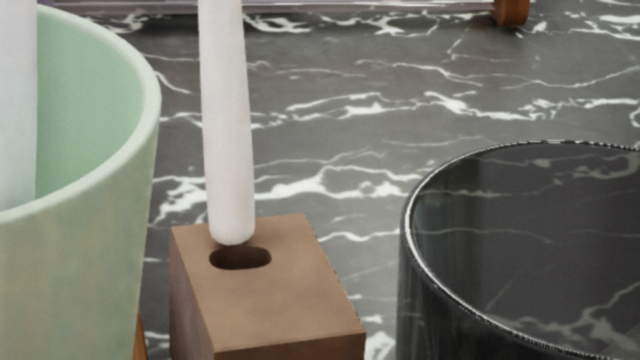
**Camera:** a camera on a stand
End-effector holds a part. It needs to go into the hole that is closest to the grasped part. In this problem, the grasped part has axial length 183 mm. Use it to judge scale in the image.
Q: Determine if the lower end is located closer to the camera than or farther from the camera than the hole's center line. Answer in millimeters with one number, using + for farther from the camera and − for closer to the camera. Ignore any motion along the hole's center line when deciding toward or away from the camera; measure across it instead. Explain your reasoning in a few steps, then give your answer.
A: Lower end at (233, 244), hole at (240, 258)
Gap along the axis ≈ 0.3 mm
Pushed straight in, it lands at (233, 245)
Its miss has a component of 12.4 px farther from the camera
Scale that way ≈ 1.95 px/mm
Offset = 12.4 / 1.95 = 6.4 mm
Answer: 6.4
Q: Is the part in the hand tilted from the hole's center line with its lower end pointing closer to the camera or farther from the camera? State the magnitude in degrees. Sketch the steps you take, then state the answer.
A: If it were straight, the part would be seen about 57° from end-on
It's seen about 68° from end-on
Its rear end leans 68 - 57 = 11° farther from the camera, so its lower end points closer to the camera
Answer: Closer, 11°
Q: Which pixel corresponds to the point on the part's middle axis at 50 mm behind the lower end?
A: (223, 75)
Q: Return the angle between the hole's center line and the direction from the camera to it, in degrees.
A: 56°
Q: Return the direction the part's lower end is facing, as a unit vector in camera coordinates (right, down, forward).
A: [0.03, 0.94, 0.33]
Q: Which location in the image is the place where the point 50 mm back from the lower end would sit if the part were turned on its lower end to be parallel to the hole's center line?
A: (237, 87)
